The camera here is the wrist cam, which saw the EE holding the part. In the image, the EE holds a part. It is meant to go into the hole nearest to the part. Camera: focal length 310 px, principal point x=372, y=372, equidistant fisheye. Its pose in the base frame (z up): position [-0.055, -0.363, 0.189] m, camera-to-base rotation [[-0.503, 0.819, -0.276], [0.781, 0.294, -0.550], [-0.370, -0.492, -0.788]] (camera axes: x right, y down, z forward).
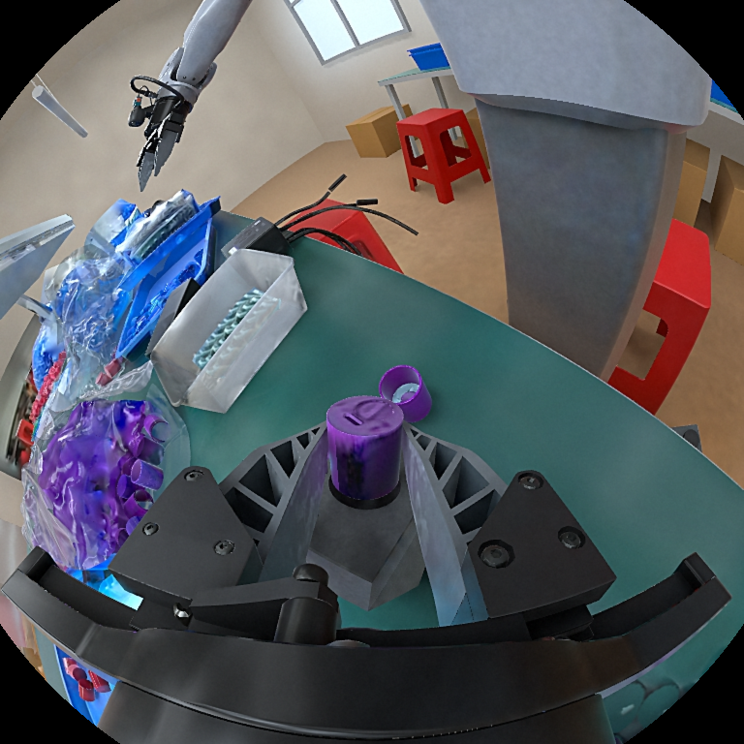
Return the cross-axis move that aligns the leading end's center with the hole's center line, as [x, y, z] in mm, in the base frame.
[1.4, 1.4, 1.3]
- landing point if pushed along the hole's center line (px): x=365, y=478
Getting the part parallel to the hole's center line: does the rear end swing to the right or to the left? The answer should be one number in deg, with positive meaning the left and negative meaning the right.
-3
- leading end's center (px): x=365, y=475
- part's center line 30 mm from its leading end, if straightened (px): x=369, y=414
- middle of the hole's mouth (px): x=364, y=482
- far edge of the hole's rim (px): x=366, y=459
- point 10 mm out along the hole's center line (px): x=366, y=464
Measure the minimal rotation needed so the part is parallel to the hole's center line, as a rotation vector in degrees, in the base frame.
[-2, -2, -2]
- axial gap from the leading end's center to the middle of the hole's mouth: 1.6 mm
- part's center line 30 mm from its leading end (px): x=364, y=413
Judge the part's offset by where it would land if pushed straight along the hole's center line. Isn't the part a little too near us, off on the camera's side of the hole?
No
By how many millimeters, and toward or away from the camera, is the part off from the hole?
2.4 mm away from the camera.
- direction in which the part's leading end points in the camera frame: [-0.01, 0.91, 0.40]
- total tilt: 3°
